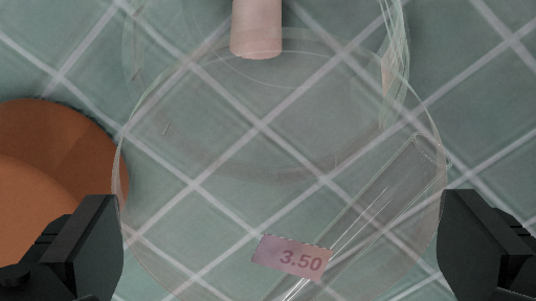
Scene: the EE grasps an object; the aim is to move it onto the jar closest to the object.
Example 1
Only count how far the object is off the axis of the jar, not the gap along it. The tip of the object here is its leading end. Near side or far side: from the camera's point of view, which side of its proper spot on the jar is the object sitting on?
Far side

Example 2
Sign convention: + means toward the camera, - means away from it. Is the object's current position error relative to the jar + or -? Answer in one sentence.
The error is -.

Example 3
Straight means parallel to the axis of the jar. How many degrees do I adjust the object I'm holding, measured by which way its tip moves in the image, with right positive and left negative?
7.1°

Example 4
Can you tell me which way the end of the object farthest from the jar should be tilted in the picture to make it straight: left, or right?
Left

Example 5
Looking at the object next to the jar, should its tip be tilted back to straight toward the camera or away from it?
Its tip should be tilted back toward the camera.

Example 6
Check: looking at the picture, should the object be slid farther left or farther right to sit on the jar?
Farther left
